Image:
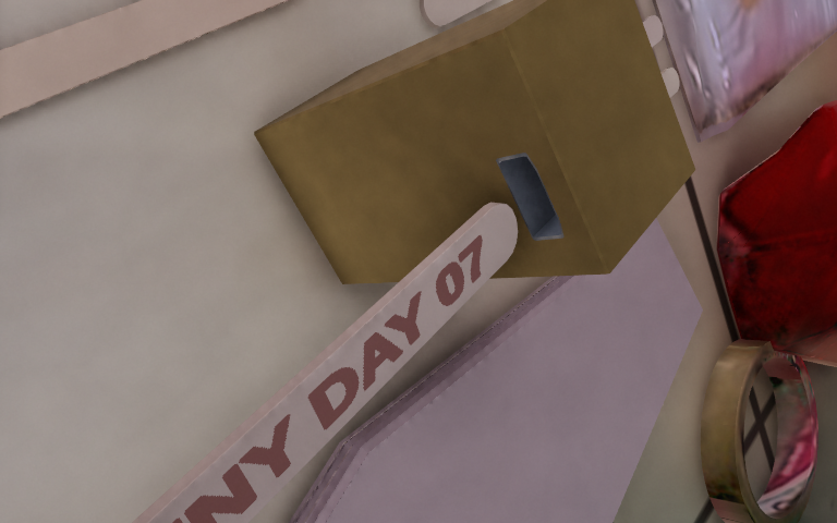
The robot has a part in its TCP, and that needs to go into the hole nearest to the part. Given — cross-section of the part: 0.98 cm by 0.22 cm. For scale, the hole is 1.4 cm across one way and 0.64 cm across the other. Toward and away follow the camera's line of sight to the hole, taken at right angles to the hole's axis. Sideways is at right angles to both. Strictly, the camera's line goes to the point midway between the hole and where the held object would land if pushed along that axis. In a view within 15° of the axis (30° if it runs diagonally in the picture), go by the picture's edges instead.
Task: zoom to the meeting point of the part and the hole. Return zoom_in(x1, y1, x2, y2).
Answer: zoom_in(390, 100, 650, 360)
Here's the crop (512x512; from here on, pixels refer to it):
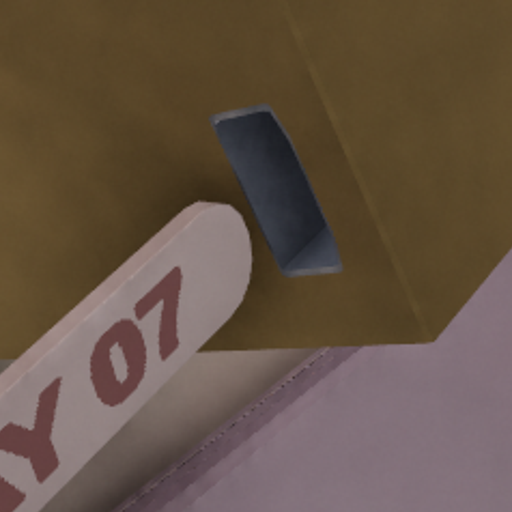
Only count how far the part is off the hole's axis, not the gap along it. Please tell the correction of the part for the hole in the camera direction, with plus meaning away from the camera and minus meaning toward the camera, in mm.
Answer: -4 mm
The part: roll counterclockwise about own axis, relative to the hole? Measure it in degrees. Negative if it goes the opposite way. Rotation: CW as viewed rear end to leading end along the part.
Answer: -13
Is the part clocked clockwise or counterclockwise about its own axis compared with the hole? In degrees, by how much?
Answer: Clockwise, 13°
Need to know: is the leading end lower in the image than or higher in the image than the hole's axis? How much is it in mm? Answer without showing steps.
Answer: 0 mm
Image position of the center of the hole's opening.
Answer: (278, 193)
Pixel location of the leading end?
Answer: (239, 233)
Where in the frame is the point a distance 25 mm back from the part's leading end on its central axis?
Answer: (46, 418)
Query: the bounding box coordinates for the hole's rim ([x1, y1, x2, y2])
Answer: [212, 108, 344, 271]
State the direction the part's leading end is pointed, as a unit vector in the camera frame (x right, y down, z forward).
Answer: [0.62, -0.55, 0.56]
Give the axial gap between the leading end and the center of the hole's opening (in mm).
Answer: 3 mm
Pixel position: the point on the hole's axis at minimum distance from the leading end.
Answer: (261, 210)
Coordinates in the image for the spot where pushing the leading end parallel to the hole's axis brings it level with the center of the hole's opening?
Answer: (256, 216)
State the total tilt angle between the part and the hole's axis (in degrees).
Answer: 0°
